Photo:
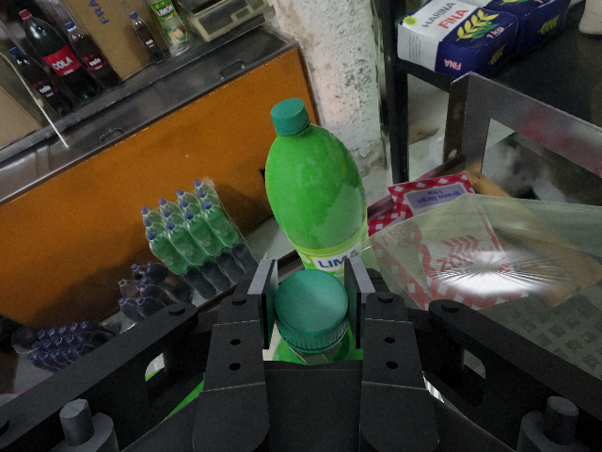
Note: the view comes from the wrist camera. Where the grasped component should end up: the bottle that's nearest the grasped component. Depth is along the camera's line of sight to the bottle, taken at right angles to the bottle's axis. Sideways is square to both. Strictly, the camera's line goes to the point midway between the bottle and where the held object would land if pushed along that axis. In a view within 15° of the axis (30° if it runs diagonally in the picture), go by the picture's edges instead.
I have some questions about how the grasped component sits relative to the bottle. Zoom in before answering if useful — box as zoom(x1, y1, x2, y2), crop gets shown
zoom(270, 280, 410, 420)
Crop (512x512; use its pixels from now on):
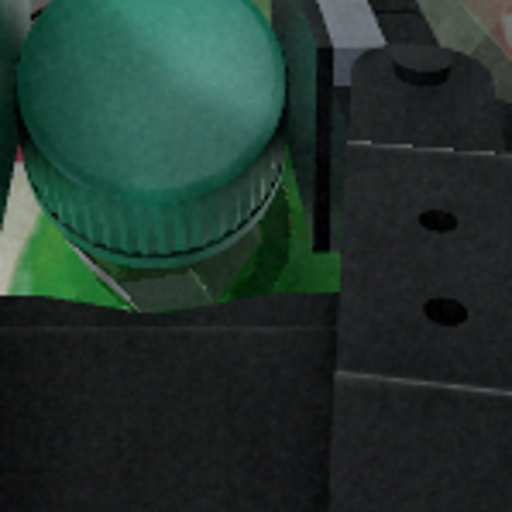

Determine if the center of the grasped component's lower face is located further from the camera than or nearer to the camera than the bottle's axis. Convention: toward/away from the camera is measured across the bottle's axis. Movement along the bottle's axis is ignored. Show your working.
Lower end at [153, 137], bottle at [149, 186]
Gap along the axis ≈ 19.0 mm
Pushed straight on, it lands at [188, 197]
Its miss has a component of 31.4 px nearer to the camera
Scale that way ≈ 7.11 px/mm
Offset = 31.4 / 7.11 = 4.4 mm
So: nearer

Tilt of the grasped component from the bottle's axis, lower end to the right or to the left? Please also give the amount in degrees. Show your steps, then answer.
Lower end at [153, 137]
10 mm back along its center line: [151, 98]
If it were straight, that would be at [131, 101]
The difference has a component of 18.5 px to the right
At about 8.84 px/mm, that's 18.5 / 8.84 = 2.1 mm
Its rear end leans asin(2.1 / 10) = 12° that way, so its lower end points to the left
So: 12° left
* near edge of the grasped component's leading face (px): [220, 251]
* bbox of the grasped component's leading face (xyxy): [22, 23, 284, 268]
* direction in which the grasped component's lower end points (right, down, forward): [0.04, 0.65, 0.76]
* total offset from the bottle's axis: 5.7 mm
